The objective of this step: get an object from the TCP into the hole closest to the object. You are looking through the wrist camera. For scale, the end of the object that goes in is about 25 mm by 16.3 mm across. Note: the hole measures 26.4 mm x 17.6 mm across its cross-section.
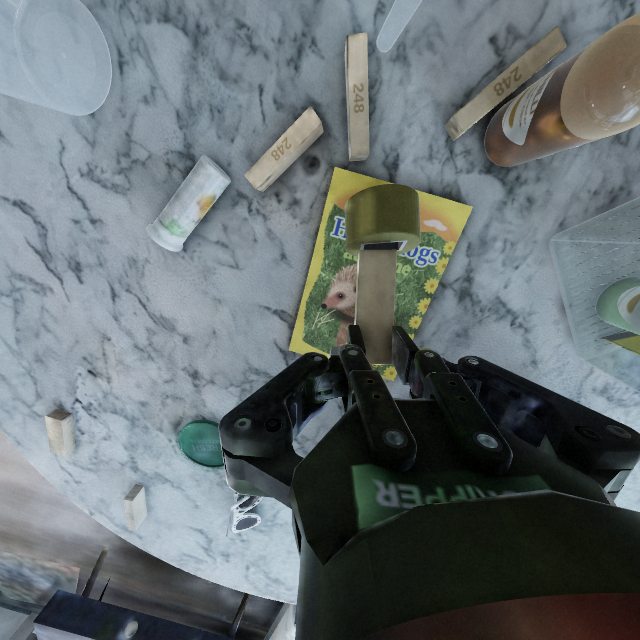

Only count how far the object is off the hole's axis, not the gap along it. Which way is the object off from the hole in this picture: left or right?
left

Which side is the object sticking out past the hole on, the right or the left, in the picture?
left

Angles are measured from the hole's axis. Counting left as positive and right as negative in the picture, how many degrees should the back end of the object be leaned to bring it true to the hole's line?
-3°

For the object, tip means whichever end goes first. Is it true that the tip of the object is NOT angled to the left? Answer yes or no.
yes

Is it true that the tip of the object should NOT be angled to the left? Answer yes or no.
no

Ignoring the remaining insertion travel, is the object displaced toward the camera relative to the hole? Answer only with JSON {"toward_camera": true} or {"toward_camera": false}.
{"toward_camera": true}

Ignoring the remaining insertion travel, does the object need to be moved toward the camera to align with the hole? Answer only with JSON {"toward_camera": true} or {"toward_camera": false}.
{"toward_camera": false}

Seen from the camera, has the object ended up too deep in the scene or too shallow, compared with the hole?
Too shallow
